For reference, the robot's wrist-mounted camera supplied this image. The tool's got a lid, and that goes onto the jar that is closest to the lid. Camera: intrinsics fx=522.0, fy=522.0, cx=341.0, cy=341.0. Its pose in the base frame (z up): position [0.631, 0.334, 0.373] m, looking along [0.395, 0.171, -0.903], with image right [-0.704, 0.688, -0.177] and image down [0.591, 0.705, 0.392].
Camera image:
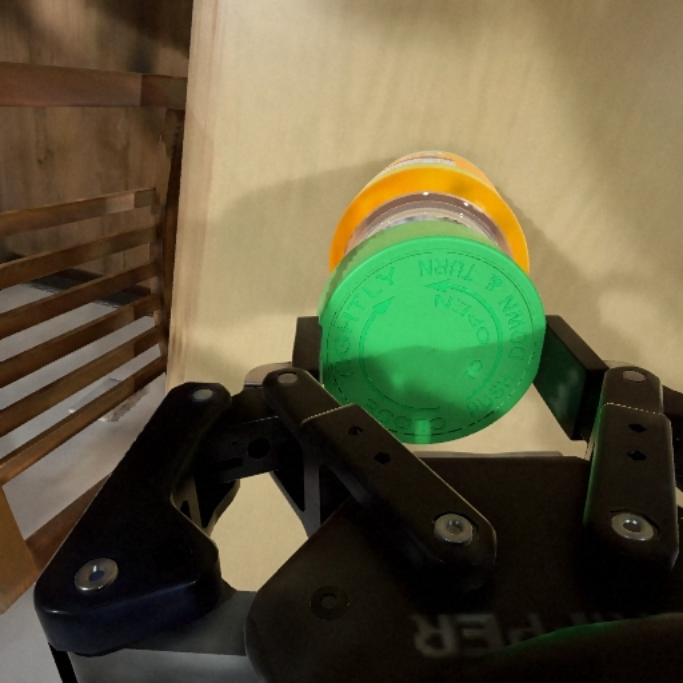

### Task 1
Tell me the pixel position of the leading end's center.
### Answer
(421, 326)

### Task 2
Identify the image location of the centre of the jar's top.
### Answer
(424, 297)

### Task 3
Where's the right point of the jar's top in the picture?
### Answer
(507, 304)

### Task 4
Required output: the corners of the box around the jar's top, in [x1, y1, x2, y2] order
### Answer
[345, 215, 508, 368]

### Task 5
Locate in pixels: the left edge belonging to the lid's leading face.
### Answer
(316, 323)

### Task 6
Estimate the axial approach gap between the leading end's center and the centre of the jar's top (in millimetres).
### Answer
30.1

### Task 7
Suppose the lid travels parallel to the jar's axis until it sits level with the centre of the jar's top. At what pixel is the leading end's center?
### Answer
(424, 297)

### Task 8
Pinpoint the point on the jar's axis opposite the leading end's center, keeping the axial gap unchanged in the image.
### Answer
(421, 325)

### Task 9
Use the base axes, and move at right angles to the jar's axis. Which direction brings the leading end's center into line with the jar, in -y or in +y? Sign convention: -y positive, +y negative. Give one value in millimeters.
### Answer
0.0

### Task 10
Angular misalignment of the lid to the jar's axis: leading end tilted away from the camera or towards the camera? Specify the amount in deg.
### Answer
1 degree towards

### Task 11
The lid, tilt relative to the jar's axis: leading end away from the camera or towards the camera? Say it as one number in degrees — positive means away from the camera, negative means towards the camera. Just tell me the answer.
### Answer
-1

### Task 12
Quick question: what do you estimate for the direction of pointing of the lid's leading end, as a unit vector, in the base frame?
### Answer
[0.12, -0.16, -0.98]

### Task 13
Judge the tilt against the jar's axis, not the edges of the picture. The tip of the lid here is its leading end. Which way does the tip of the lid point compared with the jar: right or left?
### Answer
Left

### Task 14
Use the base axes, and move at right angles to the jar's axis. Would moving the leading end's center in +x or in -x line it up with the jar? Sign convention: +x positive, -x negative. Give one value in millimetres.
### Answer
-0.1

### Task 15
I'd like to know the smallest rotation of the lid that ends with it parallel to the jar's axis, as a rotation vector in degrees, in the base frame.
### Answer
[9, 7, 0]
